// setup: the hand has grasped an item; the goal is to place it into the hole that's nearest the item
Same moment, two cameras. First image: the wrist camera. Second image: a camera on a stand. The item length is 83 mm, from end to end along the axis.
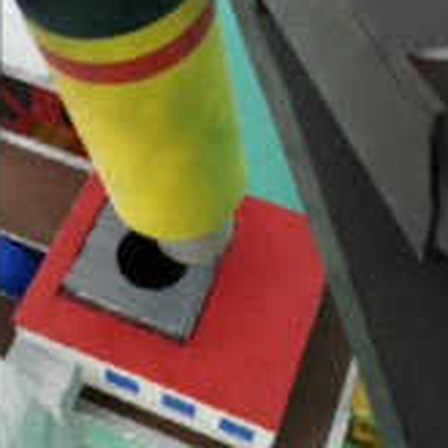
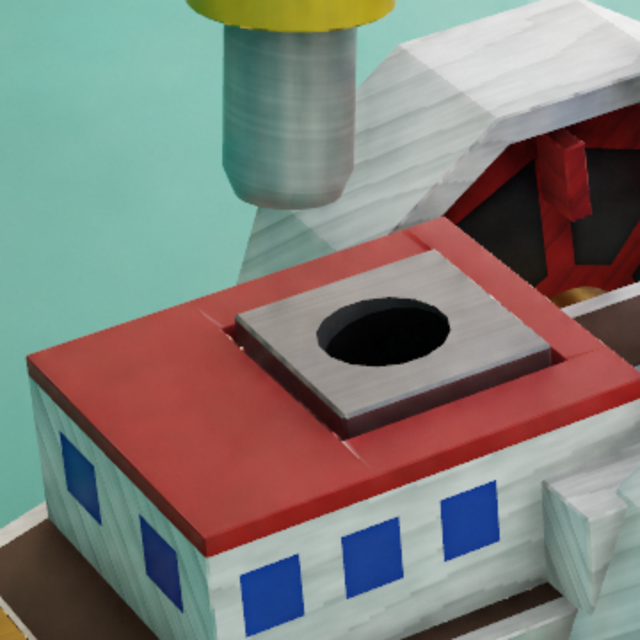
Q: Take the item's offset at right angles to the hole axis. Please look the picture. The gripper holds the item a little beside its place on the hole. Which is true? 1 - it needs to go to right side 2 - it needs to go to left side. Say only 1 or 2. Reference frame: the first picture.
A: 2

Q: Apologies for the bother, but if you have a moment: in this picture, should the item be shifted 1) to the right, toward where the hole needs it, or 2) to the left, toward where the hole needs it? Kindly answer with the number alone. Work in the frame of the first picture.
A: 2

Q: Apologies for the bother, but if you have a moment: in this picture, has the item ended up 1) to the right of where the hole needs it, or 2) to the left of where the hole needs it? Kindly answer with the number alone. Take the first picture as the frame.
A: 1

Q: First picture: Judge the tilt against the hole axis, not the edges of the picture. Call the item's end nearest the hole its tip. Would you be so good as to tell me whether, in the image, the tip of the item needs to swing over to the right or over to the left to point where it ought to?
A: It needs to swing 10° over to the left.

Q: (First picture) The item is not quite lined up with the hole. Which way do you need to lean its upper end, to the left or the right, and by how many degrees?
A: To the right, 10°

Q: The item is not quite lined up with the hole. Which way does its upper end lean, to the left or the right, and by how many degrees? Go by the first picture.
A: To the left, 10°

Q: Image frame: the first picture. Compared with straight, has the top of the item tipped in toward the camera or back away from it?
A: It has tipped 2 degrees in toward the camera.

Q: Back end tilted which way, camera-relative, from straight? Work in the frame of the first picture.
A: Toward the camera.

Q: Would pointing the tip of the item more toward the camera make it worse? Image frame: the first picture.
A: No

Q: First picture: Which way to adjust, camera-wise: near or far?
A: Far.

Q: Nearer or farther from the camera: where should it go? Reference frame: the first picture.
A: farther
